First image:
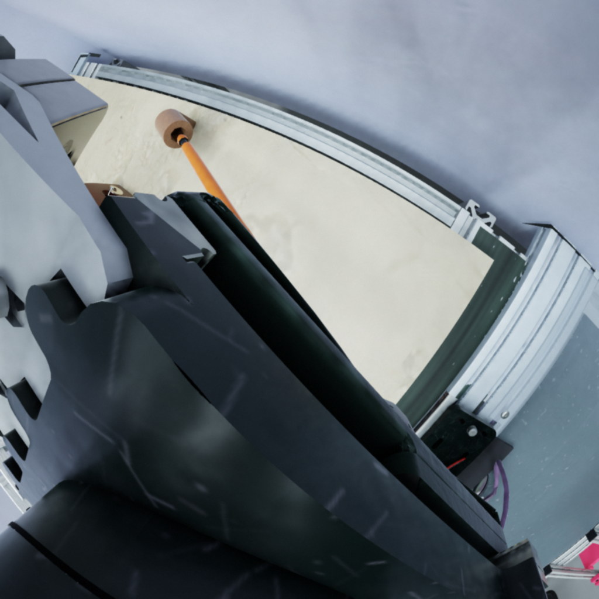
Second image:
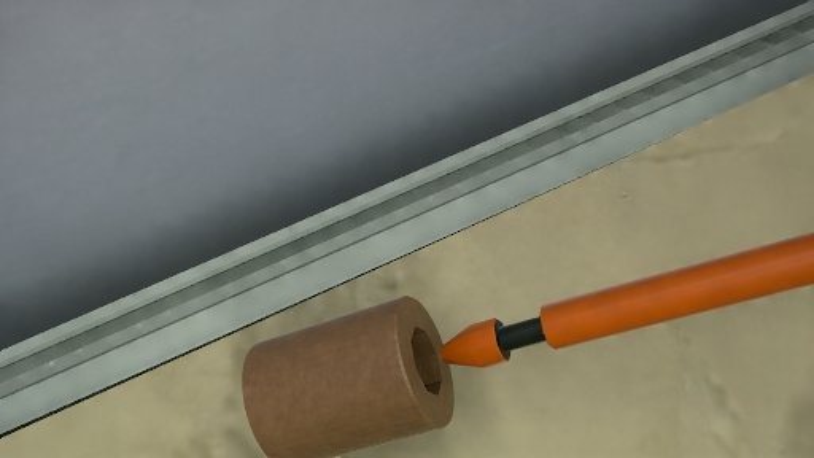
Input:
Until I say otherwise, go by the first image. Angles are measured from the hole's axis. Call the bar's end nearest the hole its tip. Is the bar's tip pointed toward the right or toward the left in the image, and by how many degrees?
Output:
Toward the right, 2.5°
